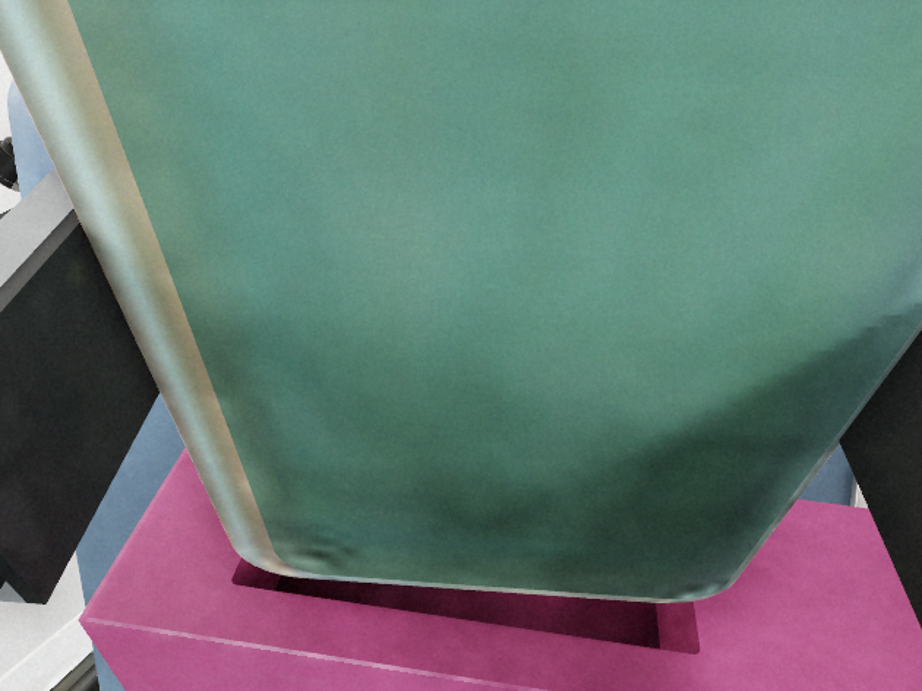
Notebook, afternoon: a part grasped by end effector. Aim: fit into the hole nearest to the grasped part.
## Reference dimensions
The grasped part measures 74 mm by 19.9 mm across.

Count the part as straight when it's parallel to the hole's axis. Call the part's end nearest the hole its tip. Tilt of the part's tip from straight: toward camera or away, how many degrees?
Away, 6°
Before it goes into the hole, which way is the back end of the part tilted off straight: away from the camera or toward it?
The back end is tilted 6° toward the camera.
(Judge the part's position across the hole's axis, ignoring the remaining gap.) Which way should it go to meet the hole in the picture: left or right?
Left
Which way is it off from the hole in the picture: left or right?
Right
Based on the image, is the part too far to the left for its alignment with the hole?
No
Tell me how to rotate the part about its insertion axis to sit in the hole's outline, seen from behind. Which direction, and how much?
Clockwise, 5 degrees
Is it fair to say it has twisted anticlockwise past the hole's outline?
Yes
